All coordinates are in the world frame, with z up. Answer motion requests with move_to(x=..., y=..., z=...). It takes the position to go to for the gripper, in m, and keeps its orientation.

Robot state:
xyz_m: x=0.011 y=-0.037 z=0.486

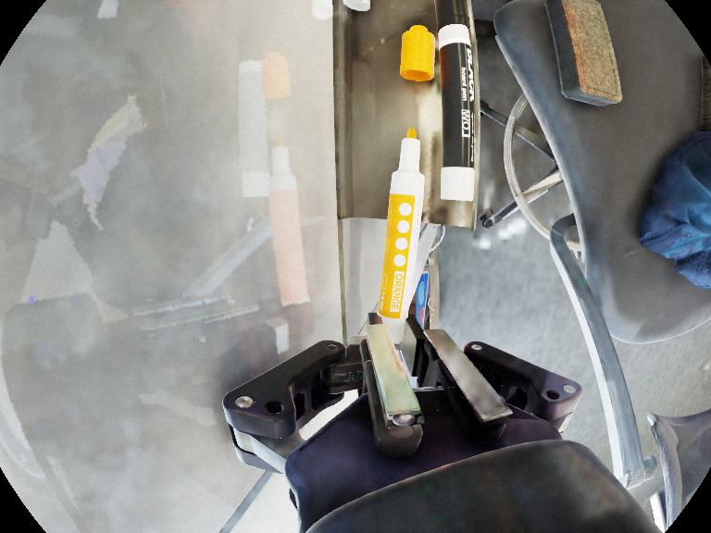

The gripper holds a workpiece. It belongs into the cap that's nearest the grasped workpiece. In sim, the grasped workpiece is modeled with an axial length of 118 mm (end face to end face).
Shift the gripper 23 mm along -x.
move_to(x=-0.012, y=-0.037, z=0.486)
